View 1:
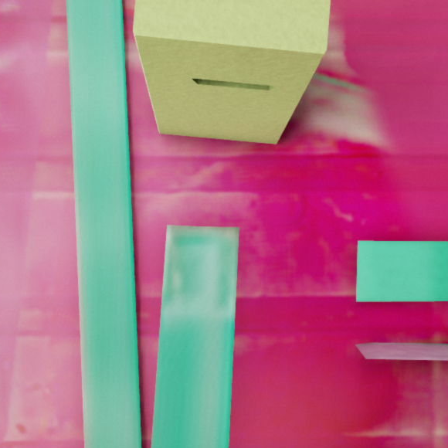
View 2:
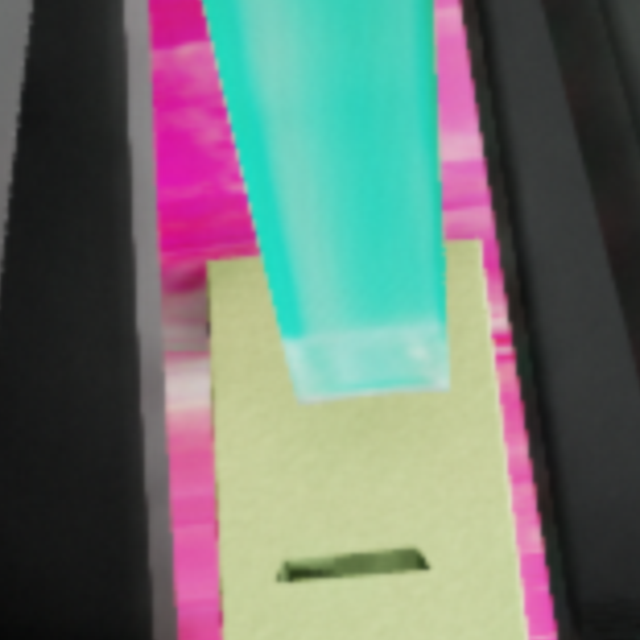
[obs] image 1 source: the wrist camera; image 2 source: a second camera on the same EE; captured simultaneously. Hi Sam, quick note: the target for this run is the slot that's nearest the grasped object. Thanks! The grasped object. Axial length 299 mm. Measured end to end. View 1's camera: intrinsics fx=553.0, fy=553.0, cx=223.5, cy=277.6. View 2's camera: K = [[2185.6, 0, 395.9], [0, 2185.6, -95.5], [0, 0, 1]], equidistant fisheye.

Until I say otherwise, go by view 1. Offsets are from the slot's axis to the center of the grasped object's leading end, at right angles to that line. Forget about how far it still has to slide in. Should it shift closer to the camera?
Yes
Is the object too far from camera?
Yes
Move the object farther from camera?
No
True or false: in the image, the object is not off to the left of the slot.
False
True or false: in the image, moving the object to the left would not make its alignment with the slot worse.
False
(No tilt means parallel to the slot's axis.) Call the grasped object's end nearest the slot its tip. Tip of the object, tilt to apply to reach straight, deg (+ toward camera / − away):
8.9°
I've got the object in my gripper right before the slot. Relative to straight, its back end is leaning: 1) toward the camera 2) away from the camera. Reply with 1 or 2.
1
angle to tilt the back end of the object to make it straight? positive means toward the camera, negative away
-8.9°
